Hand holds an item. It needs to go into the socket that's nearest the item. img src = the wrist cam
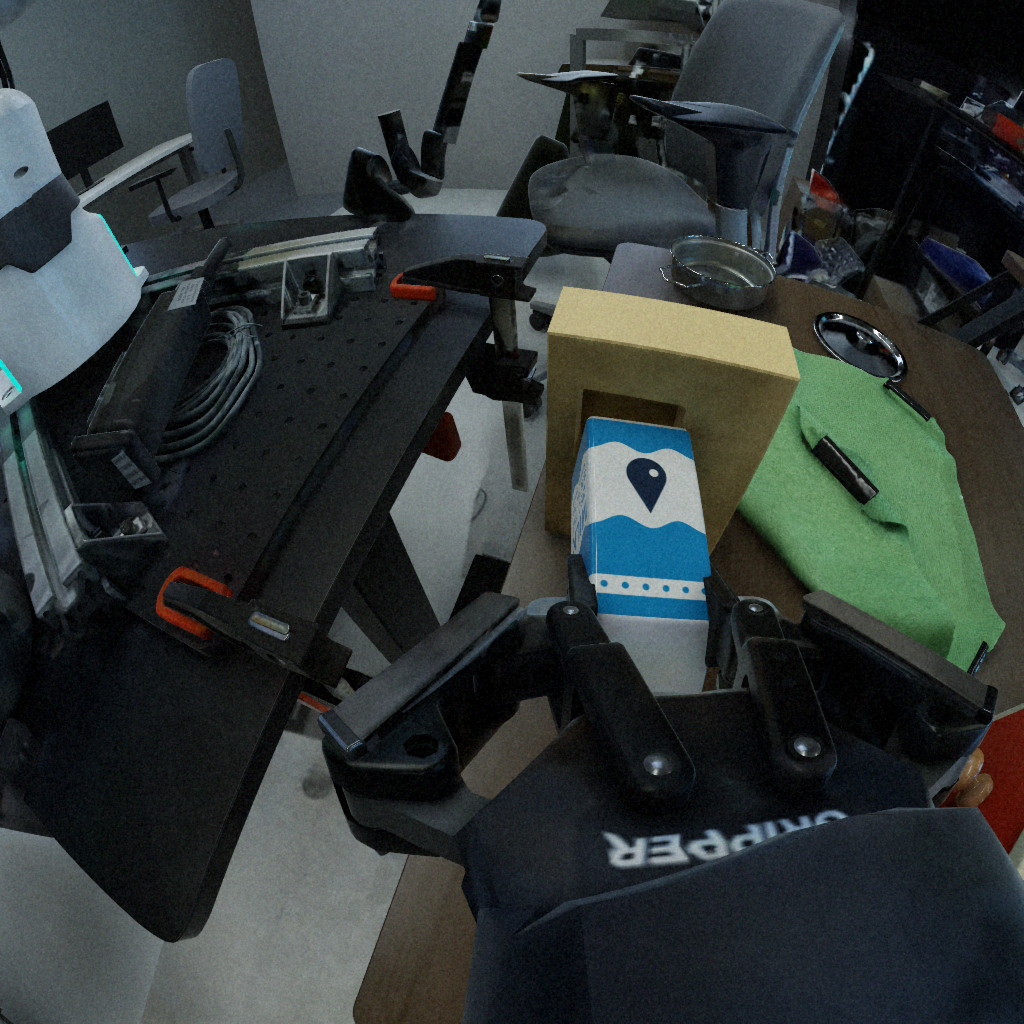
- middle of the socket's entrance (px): (626, 434)
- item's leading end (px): (627, 452)
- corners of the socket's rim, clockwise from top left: (578, 387), (687, 406), (666, 476), (572, 459)
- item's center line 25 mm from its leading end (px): (631, 505)
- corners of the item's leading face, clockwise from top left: (587, 413), (688, 426), (659, 486), (571, 477)
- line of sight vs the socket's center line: 46°
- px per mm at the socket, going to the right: 2.6
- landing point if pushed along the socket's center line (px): (628, 446)
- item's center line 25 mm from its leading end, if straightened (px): (619, 503)
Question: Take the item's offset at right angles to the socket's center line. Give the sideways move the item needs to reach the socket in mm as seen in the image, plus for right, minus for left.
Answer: -1.4 mm
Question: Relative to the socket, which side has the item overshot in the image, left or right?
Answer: Right
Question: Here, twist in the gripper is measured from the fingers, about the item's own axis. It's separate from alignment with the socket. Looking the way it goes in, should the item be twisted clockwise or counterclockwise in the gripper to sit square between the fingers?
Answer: It should be twisted counterclockwise in the gripper.
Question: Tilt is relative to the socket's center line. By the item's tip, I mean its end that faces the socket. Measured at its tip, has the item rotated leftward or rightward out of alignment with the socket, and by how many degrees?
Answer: Leftward, 10°
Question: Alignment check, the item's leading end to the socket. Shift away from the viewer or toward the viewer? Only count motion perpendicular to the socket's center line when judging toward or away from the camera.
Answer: toward
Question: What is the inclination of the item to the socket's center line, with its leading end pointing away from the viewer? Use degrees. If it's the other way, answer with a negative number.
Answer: -2
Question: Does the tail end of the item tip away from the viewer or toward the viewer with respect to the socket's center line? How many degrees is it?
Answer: 2° away
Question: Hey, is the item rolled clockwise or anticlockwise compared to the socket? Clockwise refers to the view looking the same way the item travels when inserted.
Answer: clockwise
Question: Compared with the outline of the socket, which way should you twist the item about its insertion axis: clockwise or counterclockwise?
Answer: Twist it counterclockwise.
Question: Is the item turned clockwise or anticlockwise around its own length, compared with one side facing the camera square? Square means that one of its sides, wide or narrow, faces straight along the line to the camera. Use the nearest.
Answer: clockwise
